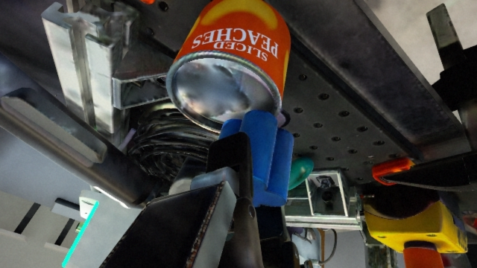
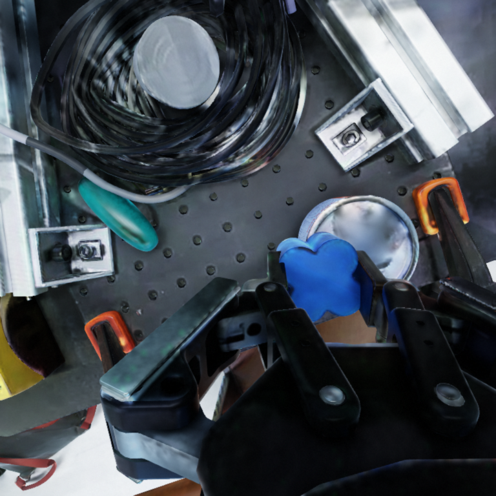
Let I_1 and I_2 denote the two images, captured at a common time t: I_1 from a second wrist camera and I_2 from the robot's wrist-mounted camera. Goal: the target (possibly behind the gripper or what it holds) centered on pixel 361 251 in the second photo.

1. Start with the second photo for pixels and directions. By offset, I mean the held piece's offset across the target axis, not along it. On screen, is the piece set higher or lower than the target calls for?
lower
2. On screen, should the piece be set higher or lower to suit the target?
higher
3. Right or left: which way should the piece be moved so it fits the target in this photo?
right
